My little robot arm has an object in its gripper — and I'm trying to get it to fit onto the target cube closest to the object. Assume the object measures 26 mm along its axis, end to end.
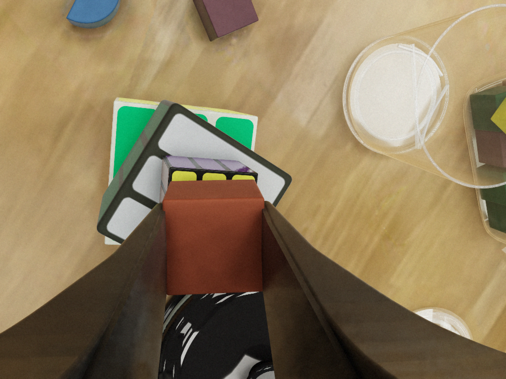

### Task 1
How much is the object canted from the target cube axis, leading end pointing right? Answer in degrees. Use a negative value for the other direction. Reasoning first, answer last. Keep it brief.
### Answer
Leading end at [213, 220]
20 mm back along its center line: [214, 240]
If it were straight, that would be at [226, 240]
The difference has a component of 12.0 px left
At about 3.69 px/mm, that's 12.0 / 3.69 = 3.3 mm
Its rear end leans asin(3.3 / 20) = 9° that way, so its leading end points right
Final answer: 9

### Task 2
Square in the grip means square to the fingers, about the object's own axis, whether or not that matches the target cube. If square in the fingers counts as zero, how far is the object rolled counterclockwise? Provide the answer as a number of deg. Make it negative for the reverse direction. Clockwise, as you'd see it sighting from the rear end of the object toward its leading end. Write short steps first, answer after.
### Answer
Across its leading end, its midline runs from [171, 221] to [255, 219]
Square in the fingers, that would run from [171, 221] to [255, 219]
So it's rolled about 0°
Final answer: 0

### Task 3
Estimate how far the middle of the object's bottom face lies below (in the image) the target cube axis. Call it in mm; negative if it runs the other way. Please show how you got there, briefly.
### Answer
Leading end at [213, 220], target cube at [211, 214]
Gap along the axis ≈ 7.0 mm
Pushed straight on, it lands at [209, 214]
Its miss has a component of 0.7 px down in the image
Scale that way ≈ 3.01 px/mm
Offset = 0.7 / 3.01 = 0.2 mm
Final answer: 0.2

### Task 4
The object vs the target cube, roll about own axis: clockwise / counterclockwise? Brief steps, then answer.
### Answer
Across its leading end, its midline runs from [171, 221] to [255, 219]
Matched to the target cube, that would run from [171, 217] to [254, 224]
So it's rolled about 7° counterclockwise
Final answer: Counterclockwise

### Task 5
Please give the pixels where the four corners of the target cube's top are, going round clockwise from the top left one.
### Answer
[169, 167], [258, 173], [249, 257], [162, 255]

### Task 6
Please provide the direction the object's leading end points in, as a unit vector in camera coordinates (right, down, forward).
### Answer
[-0.09, -0.21, 0.97]

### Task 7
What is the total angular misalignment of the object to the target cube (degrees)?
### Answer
9°
